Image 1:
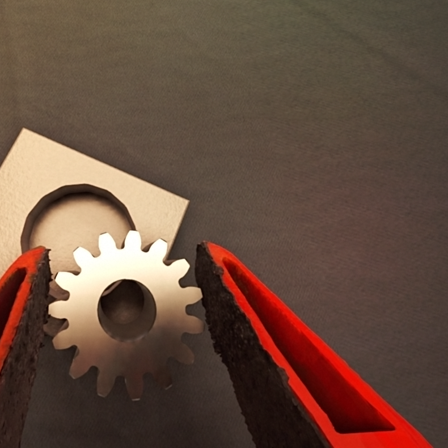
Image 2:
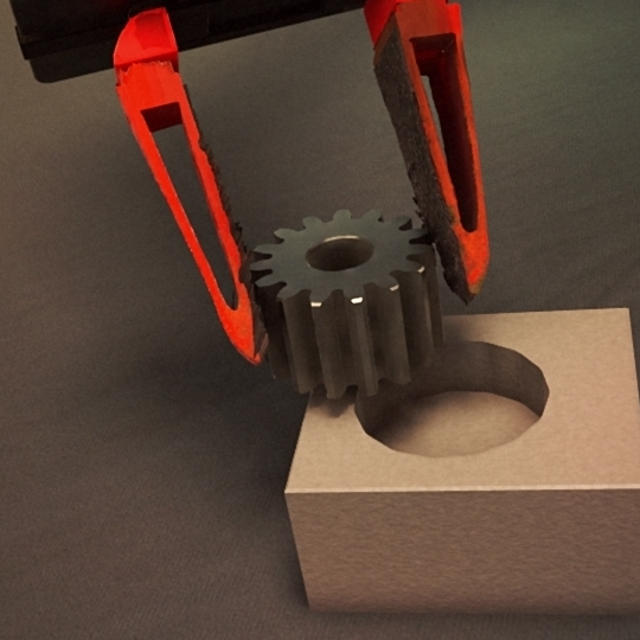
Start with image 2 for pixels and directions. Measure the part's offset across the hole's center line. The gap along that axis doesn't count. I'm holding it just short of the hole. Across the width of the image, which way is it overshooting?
To the left.
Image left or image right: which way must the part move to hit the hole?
Image right
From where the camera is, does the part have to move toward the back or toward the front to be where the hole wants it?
front
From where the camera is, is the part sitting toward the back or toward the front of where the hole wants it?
back
